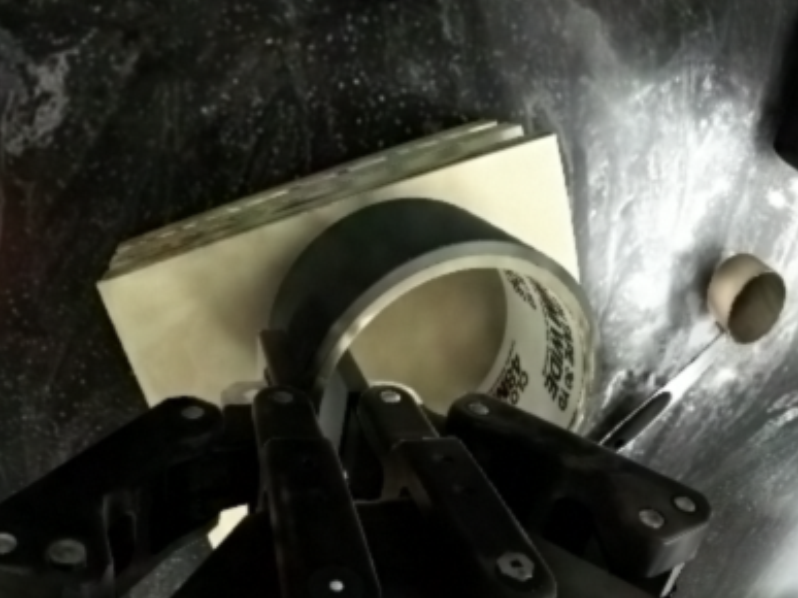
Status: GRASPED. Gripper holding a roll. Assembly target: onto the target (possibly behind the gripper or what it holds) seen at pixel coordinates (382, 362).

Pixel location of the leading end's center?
[402, 332]
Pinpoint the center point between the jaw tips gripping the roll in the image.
[296, 362]
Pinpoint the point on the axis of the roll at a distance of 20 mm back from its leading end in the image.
[423, 359]
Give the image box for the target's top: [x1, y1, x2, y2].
[94, 131, 591, 551]
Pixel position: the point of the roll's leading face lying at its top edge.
[419, 195]
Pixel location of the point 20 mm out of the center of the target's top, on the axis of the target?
[400, 389]
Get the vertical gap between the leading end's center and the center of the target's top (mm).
3.4
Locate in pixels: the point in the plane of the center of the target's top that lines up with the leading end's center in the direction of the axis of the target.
[399, 328]
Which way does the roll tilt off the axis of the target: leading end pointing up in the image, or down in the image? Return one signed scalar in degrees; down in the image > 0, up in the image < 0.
-2
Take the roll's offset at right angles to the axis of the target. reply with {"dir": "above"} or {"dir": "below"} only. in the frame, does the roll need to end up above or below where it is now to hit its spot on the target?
{"dir": "below"}
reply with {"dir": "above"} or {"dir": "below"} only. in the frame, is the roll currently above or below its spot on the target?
{"dir": "above"}
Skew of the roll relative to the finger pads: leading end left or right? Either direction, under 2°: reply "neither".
neither
